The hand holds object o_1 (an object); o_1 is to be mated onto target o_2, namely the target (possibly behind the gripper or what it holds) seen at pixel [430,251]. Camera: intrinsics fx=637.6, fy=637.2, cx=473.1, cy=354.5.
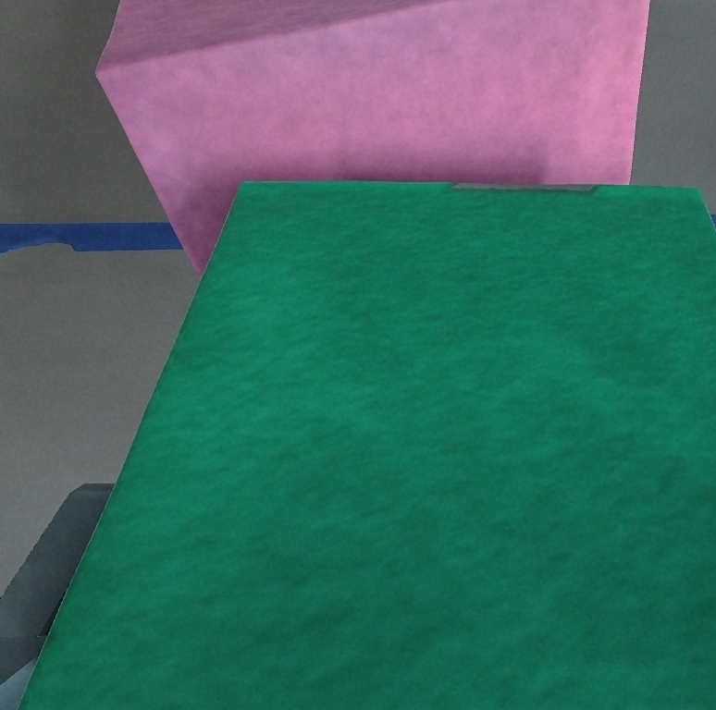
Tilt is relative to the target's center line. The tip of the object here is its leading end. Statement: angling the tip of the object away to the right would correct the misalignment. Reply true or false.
false
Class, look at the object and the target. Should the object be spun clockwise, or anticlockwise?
anticlockwise
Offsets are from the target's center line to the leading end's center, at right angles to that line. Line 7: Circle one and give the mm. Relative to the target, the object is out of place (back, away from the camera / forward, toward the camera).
Back, away from the camera, 7.9 mm
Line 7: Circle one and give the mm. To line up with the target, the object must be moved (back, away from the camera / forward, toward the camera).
Forward, toward the camera, 7.9 mm
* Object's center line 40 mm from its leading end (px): [487, 706]
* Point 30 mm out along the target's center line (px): [502, 420]
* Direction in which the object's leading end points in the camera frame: [-0.05, -0.72, 0.69]
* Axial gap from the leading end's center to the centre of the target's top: 13.7 mm
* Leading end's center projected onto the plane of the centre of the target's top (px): [440, 295]
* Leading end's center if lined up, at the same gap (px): [458, 317]
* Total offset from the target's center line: 7.9 mm
